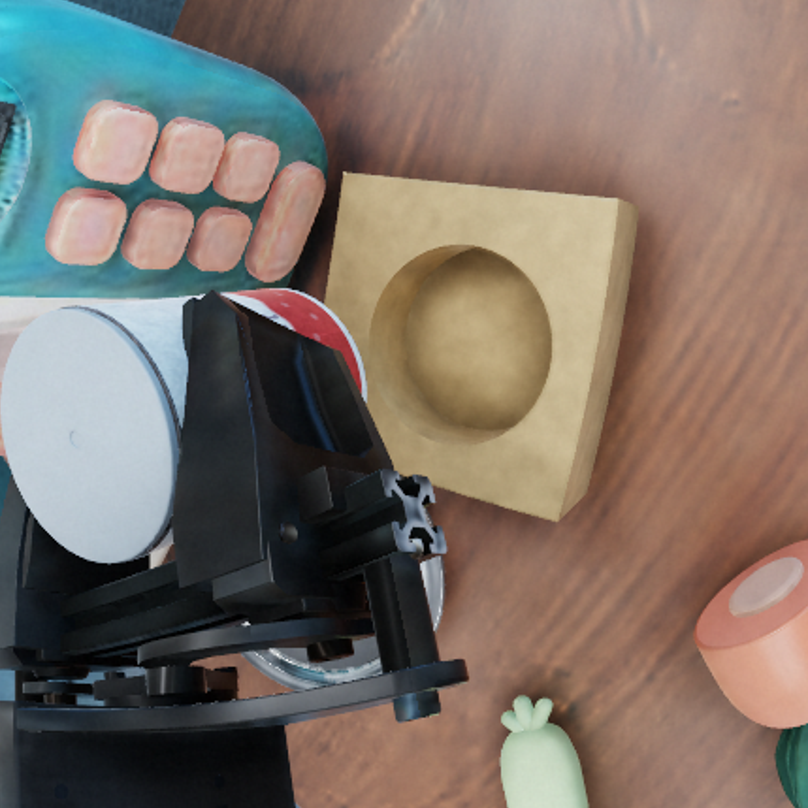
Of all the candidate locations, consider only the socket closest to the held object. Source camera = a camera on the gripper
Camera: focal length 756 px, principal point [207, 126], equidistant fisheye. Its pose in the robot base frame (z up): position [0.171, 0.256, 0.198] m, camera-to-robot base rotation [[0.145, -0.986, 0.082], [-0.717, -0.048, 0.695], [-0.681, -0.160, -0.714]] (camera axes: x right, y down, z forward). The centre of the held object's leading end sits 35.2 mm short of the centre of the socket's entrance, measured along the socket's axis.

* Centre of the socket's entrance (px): [455, 346]

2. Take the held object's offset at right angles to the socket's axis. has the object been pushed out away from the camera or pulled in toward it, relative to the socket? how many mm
pushed out away from the camera, 27 mm

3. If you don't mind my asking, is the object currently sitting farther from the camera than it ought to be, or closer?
farther
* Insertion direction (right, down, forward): [0.68, 0.16, 0.71]

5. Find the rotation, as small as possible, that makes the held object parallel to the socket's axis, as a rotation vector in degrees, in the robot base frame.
[-3, 3, 0]
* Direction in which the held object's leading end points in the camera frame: [0.65, 0.10, 0.75]

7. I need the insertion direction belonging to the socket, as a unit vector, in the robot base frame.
[0.00, 0.00, -1.00]

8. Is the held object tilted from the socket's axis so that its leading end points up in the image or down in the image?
Up
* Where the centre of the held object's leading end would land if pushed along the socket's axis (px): [364, 369]
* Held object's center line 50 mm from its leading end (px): [118, 428]
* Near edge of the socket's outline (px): [550, 323]
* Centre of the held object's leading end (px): [282, 384]

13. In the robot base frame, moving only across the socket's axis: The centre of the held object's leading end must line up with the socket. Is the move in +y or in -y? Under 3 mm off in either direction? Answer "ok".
-y
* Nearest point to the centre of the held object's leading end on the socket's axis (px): [384, 360]
